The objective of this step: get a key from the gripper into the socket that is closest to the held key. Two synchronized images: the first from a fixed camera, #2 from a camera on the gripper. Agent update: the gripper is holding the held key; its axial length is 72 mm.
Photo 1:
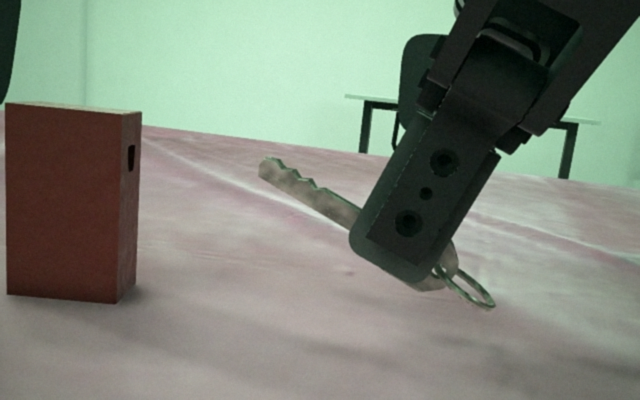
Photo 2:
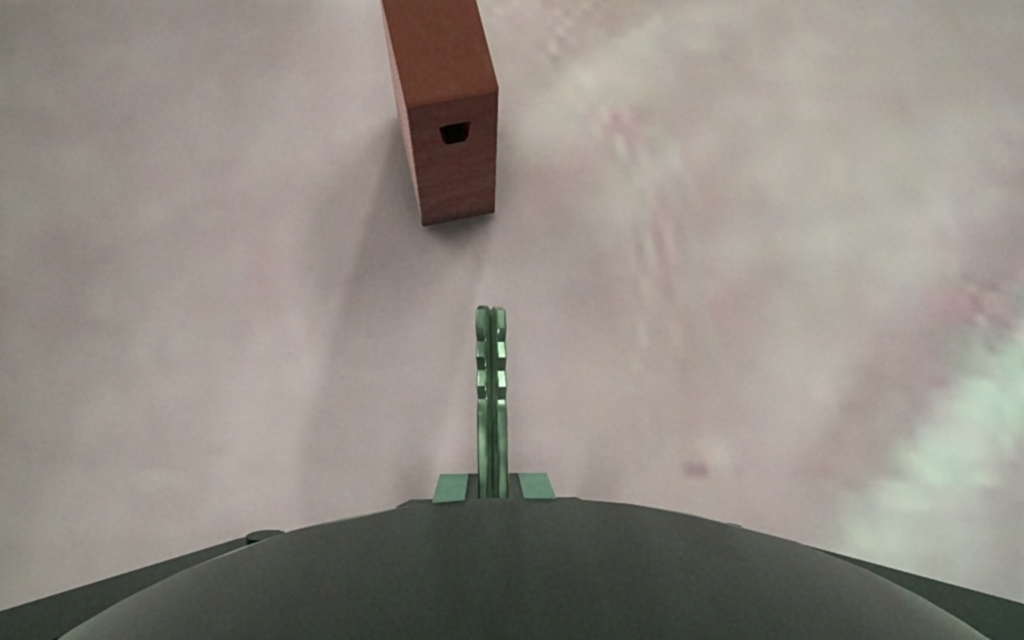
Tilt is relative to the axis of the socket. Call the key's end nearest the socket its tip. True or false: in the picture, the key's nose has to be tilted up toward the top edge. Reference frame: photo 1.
False
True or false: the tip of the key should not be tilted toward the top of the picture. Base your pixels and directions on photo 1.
True
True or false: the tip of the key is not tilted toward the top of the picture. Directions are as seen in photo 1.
False
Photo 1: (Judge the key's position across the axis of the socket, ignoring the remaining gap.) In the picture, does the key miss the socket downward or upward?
It misses upward in the picture.
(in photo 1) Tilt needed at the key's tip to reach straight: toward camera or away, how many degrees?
Toward, 8°
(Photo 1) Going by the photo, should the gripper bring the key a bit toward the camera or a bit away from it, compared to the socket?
A bit away from the camera, 1.5 mm.
